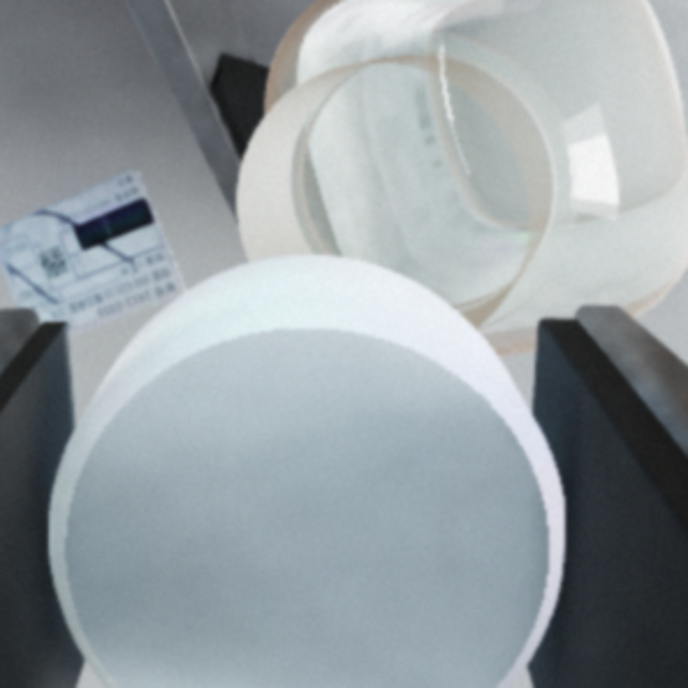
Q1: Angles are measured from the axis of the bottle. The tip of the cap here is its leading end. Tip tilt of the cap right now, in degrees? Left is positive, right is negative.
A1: +18°

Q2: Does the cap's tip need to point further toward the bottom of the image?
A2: No

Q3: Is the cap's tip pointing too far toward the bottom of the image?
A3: Yes

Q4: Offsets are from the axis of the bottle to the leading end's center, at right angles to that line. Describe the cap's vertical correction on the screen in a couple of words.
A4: Move it up

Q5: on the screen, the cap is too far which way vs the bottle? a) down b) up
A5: a

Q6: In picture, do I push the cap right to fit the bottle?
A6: No

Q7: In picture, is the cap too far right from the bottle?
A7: Yes

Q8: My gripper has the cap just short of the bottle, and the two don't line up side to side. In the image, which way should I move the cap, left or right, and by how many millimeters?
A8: Left, 2.8 mm
